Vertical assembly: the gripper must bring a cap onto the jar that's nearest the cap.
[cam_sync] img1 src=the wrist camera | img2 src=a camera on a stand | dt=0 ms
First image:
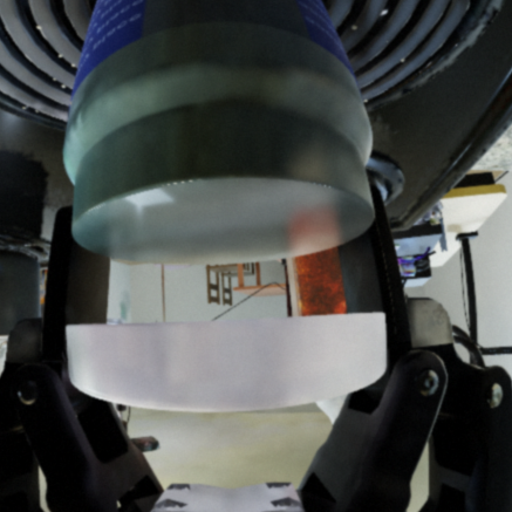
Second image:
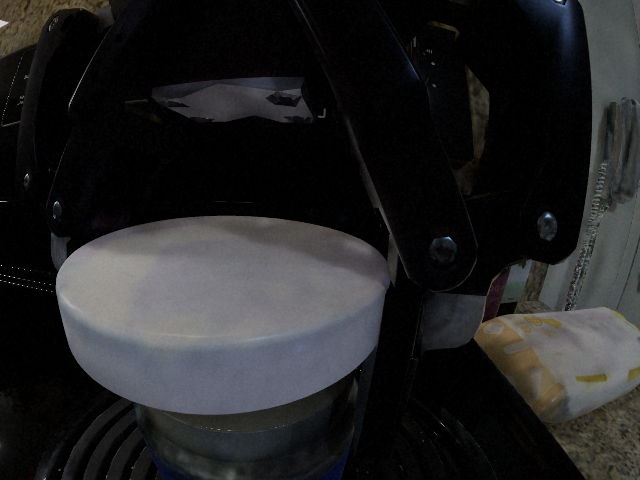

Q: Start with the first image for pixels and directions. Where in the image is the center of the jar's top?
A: x=222, y=240
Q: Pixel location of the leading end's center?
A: x=224, y=321
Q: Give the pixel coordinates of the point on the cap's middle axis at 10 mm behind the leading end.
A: x=225, y=367
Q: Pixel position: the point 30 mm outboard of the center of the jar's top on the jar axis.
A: x=229, y=393
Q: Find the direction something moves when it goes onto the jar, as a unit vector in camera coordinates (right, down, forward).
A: [-0.04, -0.99, 0.11]
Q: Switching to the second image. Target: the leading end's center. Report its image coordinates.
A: x=223, y=298
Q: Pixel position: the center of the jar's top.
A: x=242, y=340
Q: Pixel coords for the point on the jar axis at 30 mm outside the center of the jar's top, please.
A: x=239, y=226
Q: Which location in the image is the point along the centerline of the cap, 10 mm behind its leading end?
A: x=221, y=253
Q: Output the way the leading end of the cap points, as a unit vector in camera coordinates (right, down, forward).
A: [-0.06, 0.96, 0.26]
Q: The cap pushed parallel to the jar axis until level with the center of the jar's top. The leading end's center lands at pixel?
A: x=228, y=356
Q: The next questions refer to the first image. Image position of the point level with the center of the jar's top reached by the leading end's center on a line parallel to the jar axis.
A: x=220, y=248
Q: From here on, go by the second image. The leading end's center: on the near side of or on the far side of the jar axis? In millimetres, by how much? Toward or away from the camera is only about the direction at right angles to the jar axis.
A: Near side, 6 mm
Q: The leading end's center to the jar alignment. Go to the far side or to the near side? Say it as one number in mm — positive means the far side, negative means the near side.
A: 6
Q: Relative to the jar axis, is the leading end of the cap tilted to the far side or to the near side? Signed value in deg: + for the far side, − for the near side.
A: -1.7
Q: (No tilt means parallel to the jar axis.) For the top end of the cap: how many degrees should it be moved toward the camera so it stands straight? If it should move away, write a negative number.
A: +1.7°
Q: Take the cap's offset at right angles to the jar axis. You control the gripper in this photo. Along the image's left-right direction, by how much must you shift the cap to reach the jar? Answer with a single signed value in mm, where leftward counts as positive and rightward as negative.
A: -4 mm
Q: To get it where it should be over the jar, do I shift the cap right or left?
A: right
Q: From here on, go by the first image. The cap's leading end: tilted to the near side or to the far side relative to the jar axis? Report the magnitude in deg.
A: Far side, 1.4°
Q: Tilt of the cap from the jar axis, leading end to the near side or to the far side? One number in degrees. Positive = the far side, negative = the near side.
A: 1.4
